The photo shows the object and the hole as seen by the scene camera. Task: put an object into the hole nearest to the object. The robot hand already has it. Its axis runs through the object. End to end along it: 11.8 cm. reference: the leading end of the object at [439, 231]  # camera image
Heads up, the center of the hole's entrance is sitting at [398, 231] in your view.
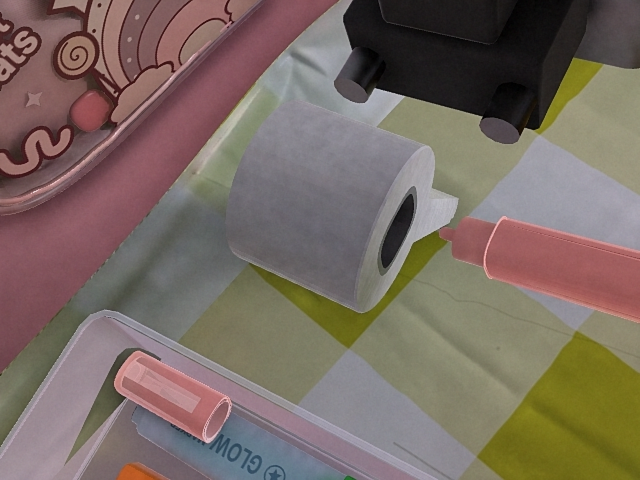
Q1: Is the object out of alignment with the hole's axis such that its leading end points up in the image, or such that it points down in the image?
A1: down
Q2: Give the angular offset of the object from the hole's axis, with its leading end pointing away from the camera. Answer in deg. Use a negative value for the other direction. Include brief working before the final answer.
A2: If it were straight, the object would be seen about 80° from end-on
It's seen about 66° from end-on
Its tail end leans 80 - 66 = 14° toward the camera, so its leading end points away from the camera
So: +14
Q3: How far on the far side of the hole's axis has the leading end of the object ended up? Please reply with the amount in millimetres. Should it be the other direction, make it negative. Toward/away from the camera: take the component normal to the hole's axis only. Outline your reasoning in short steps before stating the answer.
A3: Leading end at [439, 231], hole at [398, 231]
Gap along the axis ≈ 10.8 mm
Pushed straight in, it lands at [401, 216]
Its miss has a component of 2.4 px toward the camera
Scale that way ≈ 0.87 px/mm
Offset = 2.4 / 0.87 = 2.8 mm
So: -2.8
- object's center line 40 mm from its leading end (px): [596, 275]
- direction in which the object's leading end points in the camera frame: [-0.80, -0.25, 0.55]
